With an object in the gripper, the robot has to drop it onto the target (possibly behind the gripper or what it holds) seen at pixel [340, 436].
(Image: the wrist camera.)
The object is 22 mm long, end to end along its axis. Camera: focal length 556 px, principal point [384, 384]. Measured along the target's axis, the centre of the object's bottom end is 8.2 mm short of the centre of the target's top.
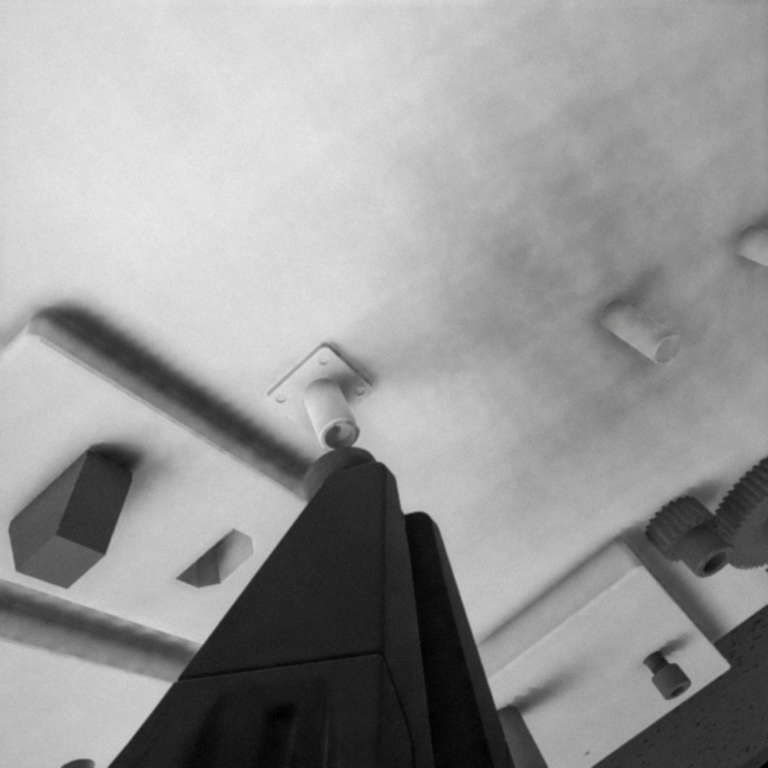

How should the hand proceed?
Swing the object's rear end 3° to the left, pivoting on its leading end. Shift the object 3 mm to the right and 2 mm nearer to the camera. Then slide it straight on.

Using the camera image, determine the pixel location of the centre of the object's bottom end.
[340, 477]

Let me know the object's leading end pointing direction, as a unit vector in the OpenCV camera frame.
[-0.38, -0.50, 0.78]

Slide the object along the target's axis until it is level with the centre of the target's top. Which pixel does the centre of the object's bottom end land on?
[329, 449]
